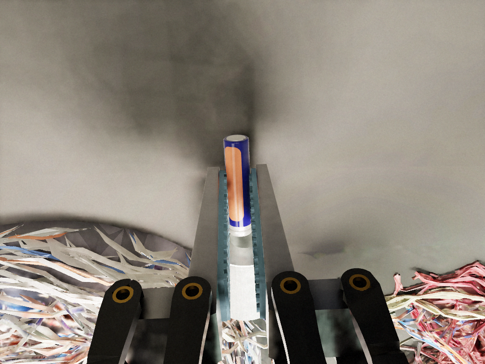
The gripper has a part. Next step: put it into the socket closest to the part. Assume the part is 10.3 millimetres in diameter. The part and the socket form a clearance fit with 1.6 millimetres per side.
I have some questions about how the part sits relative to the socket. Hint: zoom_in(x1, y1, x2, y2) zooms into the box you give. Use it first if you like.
zoom_in(170, 140, 310, 280)
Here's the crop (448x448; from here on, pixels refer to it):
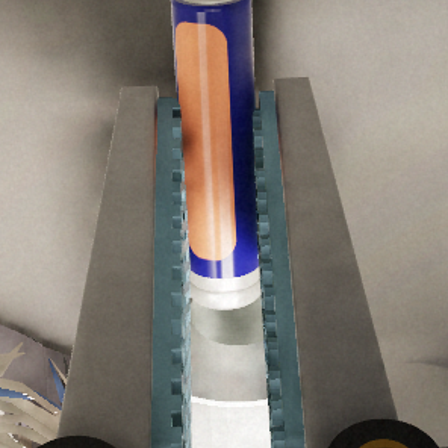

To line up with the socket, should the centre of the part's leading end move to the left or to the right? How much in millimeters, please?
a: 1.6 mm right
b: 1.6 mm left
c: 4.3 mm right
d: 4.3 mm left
a

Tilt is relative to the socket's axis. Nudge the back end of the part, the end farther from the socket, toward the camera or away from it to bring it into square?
Toward the camera

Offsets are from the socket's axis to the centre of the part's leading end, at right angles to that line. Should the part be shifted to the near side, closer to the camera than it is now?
No

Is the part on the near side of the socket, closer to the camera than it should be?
Yes

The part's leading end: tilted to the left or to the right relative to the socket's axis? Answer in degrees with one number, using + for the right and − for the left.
1

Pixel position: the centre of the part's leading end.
(226, 299)

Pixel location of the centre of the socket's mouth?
(237, 310)

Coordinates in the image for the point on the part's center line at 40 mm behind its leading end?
(212, 26)

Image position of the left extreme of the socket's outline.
(189, 311)

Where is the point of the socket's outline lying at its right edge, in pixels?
(285, 309)

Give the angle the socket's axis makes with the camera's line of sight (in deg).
45 degrees

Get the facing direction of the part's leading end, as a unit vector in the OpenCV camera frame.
[0.04, 0.92, 0.39]

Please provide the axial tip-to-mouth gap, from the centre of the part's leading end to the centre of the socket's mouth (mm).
2.9 mm

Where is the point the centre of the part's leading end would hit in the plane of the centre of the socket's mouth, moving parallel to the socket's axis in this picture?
(226, 314)
